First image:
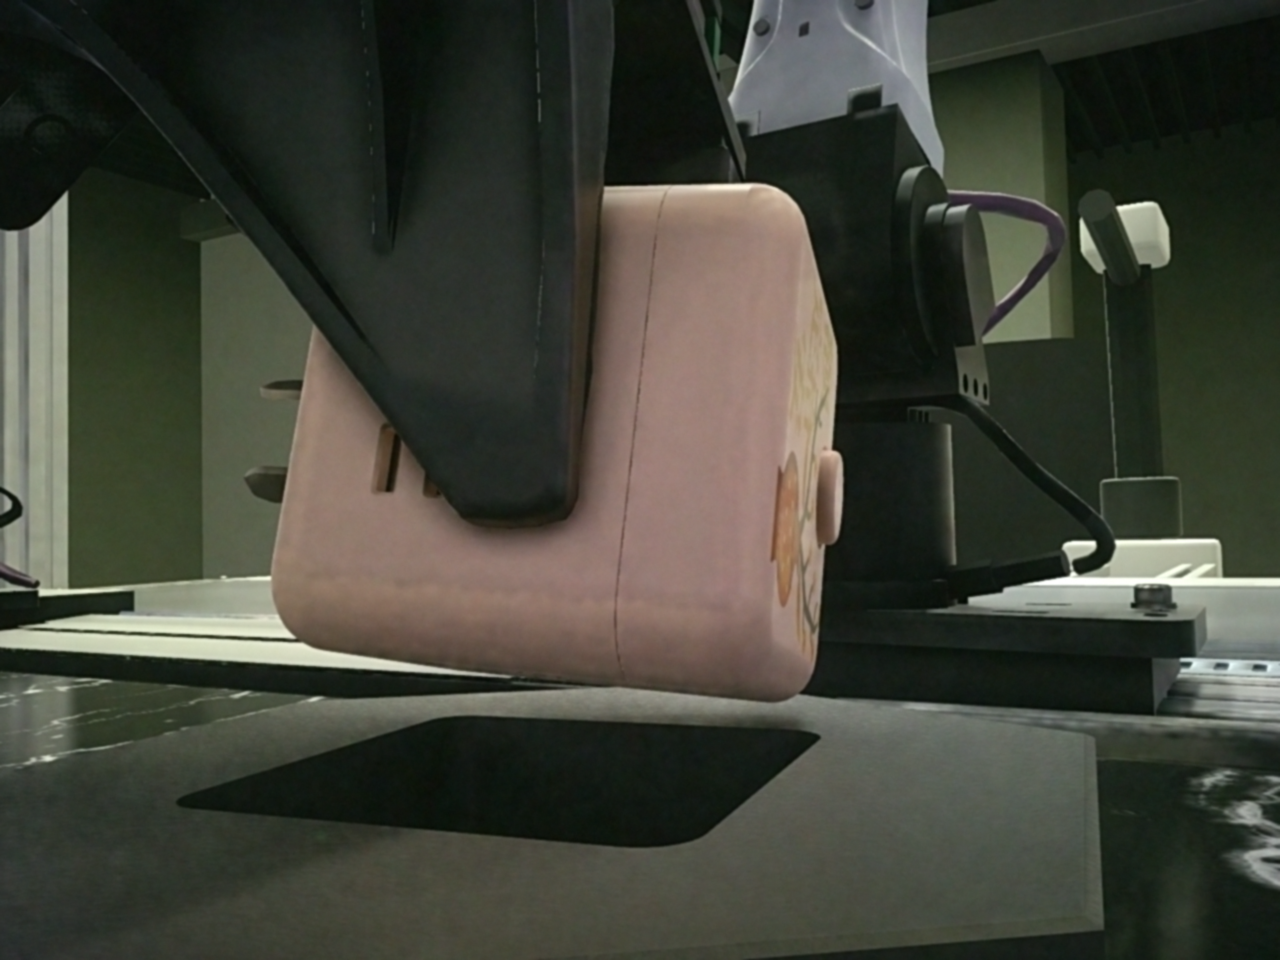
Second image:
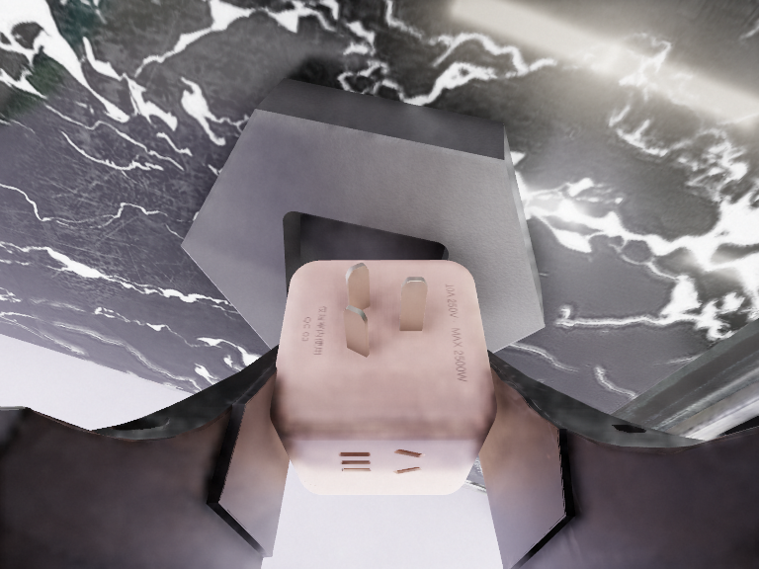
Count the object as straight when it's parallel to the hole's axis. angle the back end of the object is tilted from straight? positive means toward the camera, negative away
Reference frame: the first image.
-8°
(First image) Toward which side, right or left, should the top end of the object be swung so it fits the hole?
left
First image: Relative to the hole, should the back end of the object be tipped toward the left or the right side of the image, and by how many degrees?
Toward the left side, 8 degrees
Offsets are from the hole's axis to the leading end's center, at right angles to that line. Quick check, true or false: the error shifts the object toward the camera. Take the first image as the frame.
False
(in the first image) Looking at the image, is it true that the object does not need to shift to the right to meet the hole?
Yes
